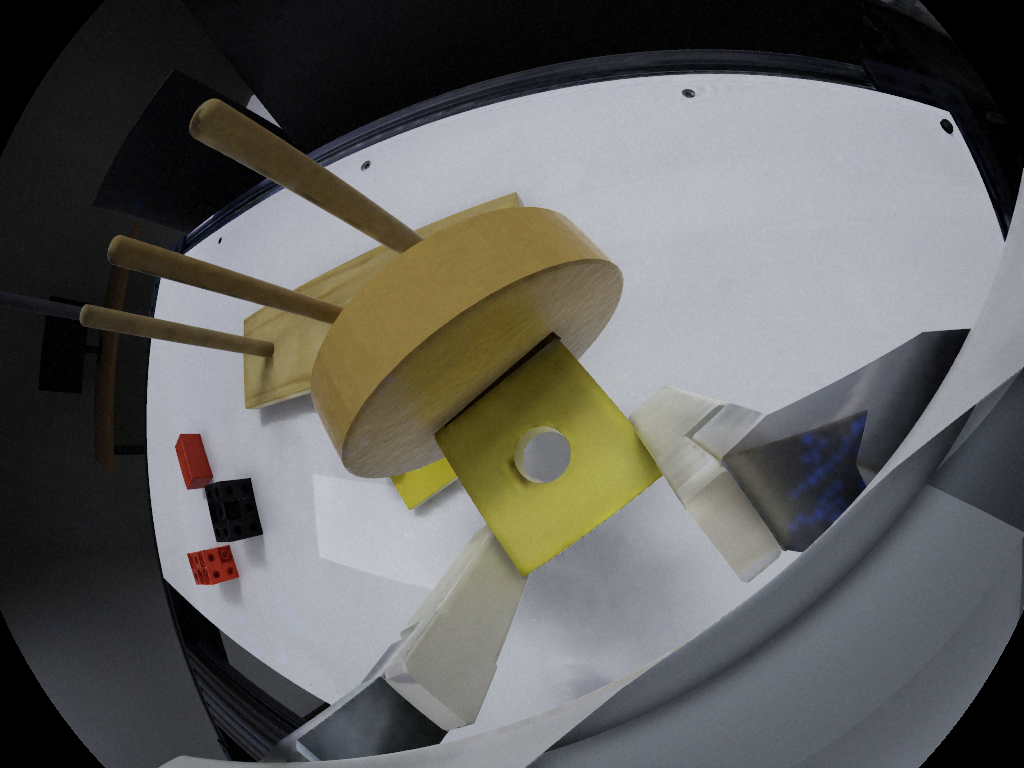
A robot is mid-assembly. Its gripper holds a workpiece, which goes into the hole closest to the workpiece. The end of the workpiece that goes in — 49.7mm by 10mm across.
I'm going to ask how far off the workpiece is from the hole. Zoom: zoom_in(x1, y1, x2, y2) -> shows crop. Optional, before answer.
zoom_in(340, 220, 720, 600)
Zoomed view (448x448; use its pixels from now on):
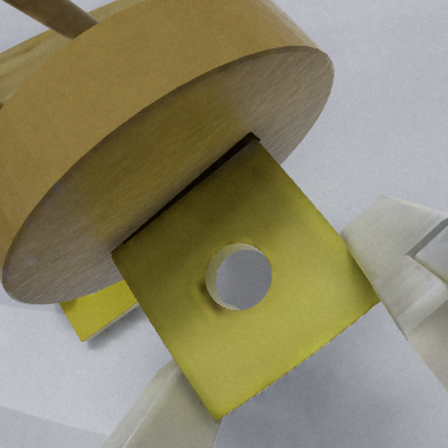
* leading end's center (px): (187, 203)
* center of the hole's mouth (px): (184, 197)
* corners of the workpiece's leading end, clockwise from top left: (109, 256), (255, 137), (263, 152), (126, 262)
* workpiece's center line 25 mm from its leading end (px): (241, 277)
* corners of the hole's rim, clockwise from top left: (108, 254), (250, 131), (261, 139), (129, 252)
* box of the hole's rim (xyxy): [108, 131, 261, 254]
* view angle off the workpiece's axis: 65°
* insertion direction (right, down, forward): [-0.58, -0.77, 0.27]
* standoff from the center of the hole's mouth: 2.8 mm
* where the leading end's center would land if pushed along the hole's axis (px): (181, 195)

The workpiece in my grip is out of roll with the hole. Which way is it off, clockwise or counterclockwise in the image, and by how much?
Clockwise, by 9°.

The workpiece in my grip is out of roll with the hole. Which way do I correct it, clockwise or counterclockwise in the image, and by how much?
Counterclockwise, by 9°.

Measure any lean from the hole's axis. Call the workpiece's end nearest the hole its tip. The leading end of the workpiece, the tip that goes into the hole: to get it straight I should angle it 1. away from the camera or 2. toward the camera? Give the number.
2

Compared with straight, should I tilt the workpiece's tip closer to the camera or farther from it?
Closer to the camera.

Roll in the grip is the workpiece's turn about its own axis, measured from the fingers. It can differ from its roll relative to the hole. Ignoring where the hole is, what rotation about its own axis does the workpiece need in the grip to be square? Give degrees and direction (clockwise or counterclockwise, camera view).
8° counterclockwise

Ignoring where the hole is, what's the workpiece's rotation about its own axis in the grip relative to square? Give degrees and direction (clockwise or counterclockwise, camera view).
8° clockwise
